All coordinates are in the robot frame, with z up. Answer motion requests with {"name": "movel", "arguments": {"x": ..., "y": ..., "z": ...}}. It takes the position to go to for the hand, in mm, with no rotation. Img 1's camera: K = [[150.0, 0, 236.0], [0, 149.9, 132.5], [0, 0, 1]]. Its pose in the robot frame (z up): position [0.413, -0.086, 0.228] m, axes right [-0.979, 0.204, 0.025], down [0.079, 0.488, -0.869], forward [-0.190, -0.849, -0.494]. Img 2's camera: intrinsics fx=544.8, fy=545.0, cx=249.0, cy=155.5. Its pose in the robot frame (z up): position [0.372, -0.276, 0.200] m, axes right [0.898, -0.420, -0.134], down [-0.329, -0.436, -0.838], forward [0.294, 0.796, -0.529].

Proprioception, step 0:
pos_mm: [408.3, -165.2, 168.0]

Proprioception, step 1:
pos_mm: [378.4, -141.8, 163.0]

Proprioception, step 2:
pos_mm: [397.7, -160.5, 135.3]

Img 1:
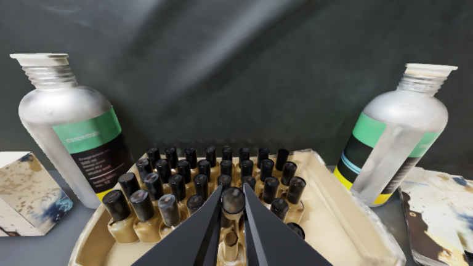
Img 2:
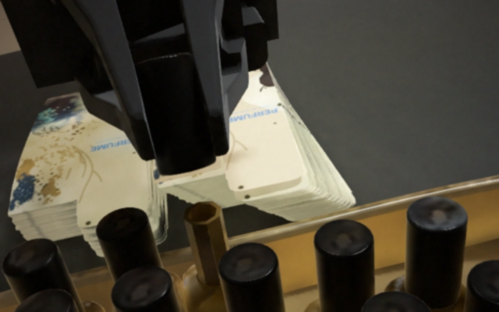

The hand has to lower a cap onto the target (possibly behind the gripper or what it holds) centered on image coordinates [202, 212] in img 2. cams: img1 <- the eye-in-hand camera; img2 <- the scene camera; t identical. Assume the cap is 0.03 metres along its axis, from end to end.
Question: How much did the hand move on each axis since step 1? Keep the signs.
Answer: [19.3, -18.7, -27.7]
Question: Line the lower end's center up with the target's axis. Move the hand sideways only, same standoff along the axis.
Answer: {"name": "movel", "arguments": {"x": 401.0, "y": -151.0, "z": 135.3}}
